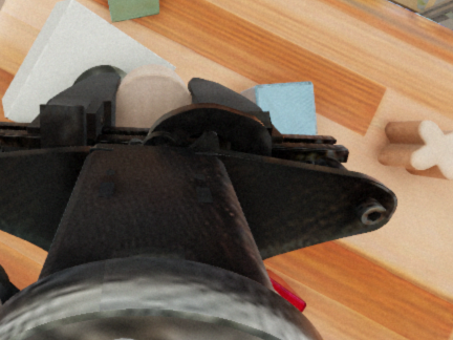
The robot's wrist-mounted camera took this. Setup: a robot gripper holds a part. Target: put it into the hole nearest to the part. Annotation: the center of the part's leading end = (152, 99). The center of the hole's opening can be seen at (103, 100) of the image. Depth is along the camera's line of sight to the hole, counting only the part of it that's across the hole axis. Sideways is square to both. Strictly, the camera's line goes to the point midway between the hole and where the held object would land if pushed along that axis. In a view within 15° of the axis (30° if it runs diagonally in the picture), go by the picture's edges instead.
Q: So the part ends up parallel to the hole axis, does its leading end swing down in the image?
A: yes
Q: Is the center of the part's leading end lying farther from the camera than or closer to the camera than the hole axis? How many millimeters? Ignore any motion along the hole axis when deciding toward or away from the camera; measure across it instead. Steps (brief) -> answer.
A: Leading end at (152, 99), hole at (103, 100)
Gap along the axis ≈ 9.1 mm
Pushed straight in, it lands at (143, 95)
Its miss has a component of 31.3 px farther from the camera
Scale that way ≈ 2.15 px/mm
Offset = 31.3 / 2.15 = 14.6 mm
Final answer: farther, 14.6 mm
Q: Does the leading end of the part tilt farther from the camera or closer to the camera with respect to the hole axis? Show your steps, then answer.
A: Leading end at (152, 99)
30 mm back along its center line: (152, 118)
If it were straight, that would be at (190, 118)
The difference has a component of 28.0 px closer to the camera
At about 2.58 px/mm, that's 28.0 / 2.58 = 10.9 mm
Its rear end leans asin(10.9 / 30) = 21° that way, so its leading end points farther from the camera
Final answer: farther
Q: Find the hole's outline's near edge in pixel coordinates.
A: (73, 83)
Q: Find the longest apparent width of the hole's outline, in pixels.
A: 72 px
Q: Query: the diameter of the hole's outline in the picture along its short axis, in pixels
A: 66 px
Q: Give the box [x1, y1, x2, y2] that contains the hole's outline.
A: [68, 64, 136, 134]
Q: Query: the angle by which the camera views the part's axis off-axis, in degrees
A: 12°
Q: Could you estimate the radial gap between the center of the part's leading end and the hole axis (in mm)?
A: 17.9 mm
